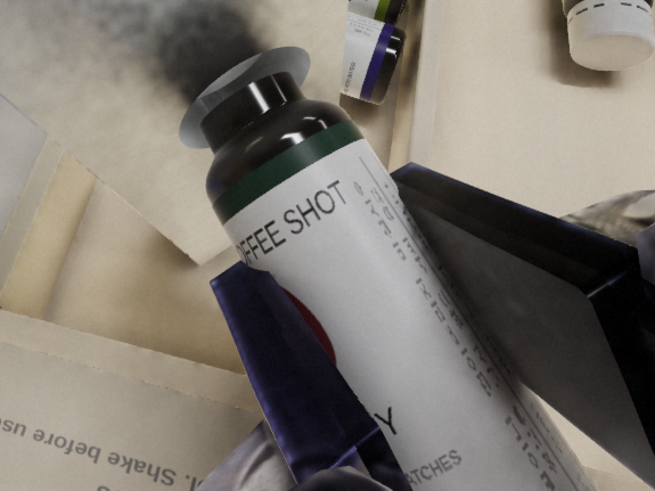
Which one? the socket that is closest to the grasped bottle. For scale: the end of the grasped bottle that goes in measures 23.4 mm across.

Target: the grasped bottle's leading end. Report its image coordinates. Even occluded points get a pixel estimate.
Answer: (246, 102)
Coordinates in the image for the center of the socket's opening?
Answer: (247, 100)
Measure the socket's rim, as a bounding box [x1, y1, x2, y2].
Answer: [178, 46, 310, 148]
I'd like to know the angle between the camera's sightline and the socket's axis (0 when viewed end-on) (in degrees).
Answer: 66.3°
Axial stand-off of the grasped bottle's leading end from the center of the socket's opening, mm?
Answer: 1.7 mm
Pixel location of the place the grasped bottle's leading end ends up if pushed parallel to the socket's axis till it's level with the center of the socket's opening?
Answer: (240, 94)
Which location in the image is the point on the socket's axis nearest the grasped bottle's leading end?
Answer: (253, 108)
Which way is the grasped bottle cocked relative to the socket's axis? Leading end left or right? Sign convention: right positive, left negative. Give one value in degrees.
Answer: +3.6
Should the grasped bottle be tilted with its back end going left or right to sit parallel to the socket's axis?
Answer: Right
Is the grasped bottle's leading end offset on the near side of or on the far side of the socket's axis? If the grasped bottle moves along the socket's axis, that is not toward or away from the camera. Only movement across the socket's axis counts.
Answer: Near side
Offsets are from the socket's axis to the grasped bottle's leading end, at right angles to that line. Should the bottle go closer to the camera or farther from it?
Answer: Farther
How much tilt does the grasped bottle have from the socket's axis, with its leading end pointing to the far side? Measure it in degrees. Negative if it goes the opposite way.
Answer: -9.4
